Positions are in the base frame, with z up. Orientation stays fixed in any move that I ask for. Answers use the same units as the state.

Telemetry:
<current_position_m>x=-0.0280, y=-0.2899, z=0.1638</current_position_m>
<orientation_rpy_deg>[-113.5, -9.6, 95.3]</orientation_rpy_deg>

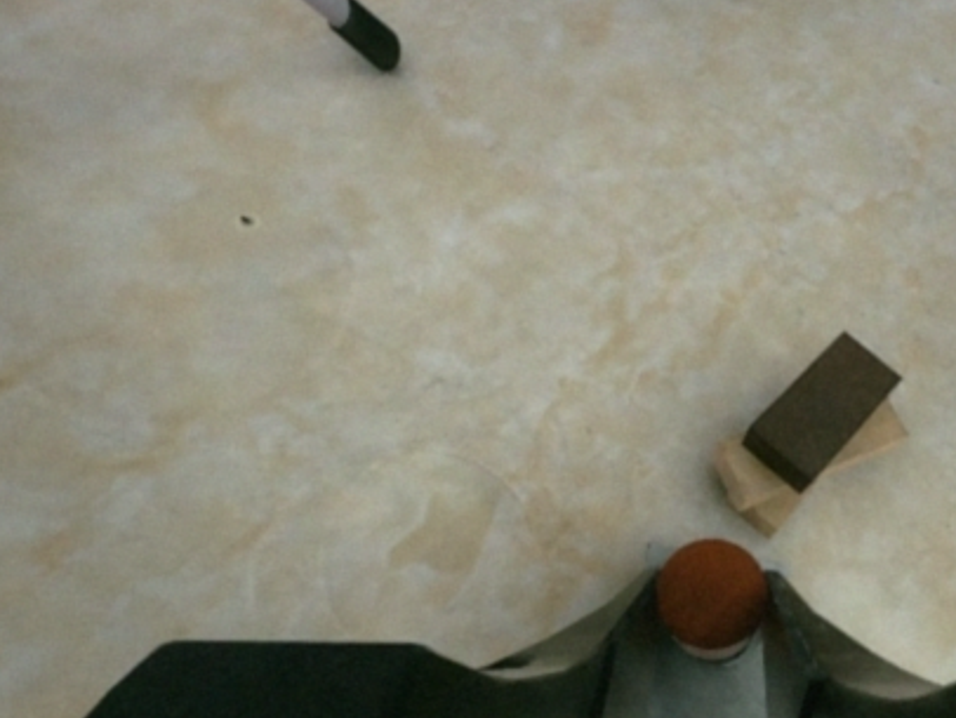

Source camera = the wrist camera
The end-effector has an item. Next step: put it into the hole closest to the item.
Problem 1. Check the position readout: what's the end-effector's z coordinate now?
0.1638 m
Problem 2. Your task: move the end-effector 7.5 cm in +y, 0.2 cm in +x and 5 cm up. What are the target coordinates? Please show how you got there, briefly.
Now at x=-0.0280, y=-0.2899, z=0.1638
Move by x=0.0020, y=0.0750, z=0.0500
x: -0.0280 + 0.0020 = -0.0260
y: -0.2899 + 0.0750 = -0.2149
z: 0.1638 + 0.0500 = 0.2138
Answer: x=-0.0260, y=-0.2149, z=0.2138
